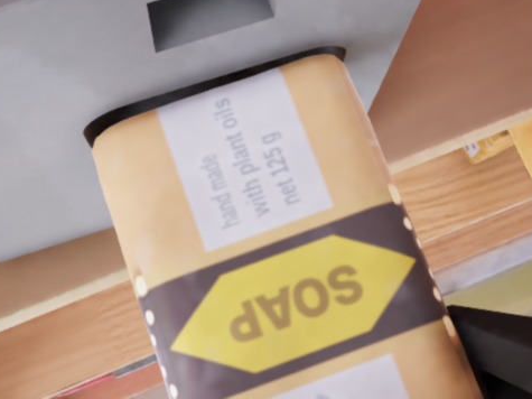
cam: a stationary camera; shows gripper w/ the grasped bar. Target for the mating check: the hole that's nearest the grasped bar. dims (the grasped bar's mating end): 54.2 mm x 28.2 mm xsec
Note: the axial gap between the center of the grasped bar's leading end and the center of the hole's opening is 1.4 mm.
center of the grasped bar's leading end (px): [214, 100]
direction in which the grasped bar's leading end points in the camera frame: [-0.34, -0.91, 0.25]
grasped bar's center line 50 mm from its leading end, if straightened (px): [294, 336]
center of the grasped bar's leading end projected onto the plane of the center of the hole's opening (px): [212, 94]

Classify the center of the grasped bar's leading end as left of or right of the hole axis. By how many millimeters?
left, 0.3 mm

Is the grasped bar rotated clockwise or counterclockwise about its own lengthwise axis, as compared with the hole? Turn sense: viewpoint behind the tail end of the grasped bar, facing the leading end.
counterclockwise

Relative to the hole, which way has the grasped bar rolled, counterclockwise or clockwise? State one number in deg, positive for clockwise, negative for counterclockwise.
-3

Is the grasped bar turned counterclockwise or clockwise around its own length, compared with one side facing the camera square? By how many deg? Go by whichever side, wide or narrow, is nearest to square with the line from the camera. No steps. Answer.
clockwise, 3 degrees

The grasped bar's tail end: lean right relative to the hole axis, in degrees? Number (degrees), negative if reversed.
2

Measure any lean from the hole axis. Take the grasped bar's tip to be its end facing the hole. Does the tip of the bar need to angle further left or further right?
Further right

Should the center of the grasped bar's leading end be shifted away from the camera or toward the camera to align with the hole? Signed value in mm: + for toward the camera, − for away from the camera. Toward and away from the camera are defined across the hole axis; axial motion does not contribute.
-5.5

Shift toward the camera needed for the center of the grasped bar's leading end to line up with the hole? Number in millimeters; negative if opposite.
-5.5
